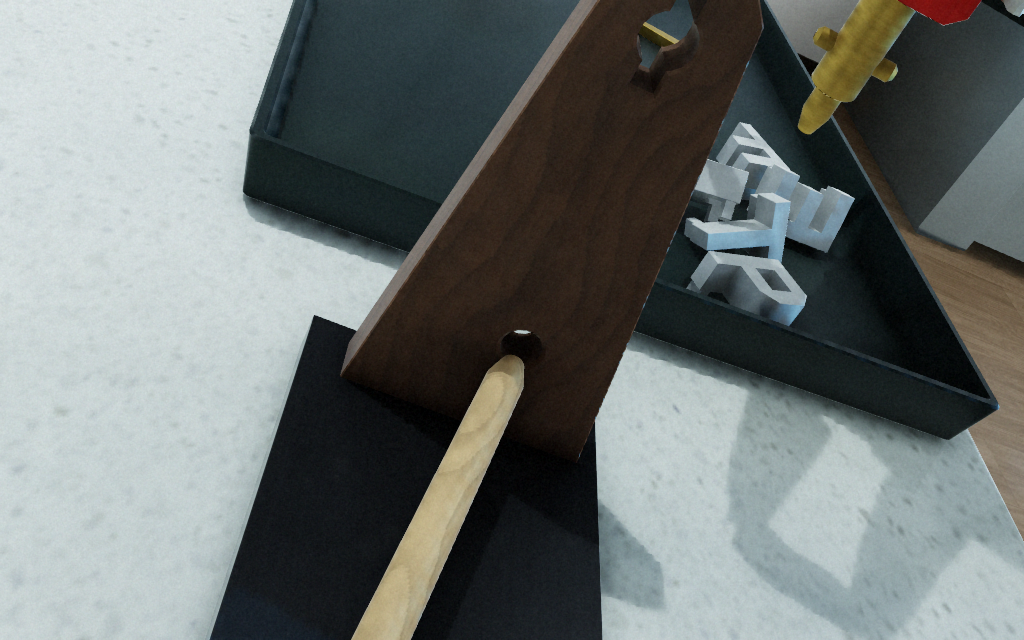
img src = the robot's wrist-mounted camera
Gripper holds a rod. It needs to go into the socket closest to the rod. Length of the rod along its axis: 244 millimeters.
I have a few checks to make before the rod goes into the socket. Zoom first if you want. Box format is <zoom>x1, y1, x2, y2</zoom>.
<zoom>400, 260, 590, 450</zoom>
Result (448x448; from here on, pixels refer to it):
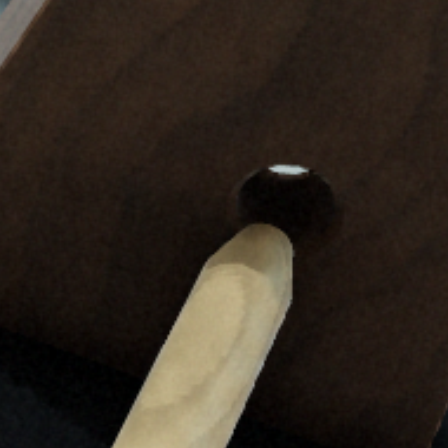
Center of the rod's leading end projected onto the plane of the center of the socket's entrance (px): (265, 232)
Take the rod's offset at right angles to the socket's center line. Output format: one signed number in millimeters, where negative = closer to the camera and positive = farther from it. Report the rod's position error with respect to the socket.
2.6
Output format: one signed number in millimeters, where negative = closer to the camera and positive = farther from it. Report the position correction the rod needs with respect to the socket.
-2.6
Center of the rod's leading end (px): (265, 247)
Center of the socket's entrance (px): (286, 210)
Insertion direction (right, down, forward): [0.04, -0.59, 0.80]
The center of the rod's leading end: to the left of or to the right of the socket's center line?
Left
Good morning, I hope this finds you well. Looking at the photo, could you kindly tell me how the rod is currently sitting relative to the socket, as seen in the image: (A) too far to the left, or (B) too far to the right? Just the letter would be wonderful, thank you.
A
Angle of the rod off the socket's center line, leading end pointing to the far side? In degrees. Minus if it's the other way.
3
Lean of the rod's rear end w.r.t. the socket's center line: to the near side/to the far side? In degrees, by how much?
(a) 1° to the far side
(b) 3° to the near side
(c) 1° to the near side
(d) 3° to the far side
b
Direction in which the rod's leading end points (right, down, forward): [0.27, -0.52, 0.81]
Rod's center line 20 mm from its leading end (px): (199, 385)
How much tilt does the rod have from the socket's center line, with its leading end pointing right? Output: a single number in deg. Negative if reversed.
13
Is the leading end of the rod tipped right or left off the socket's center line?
Right
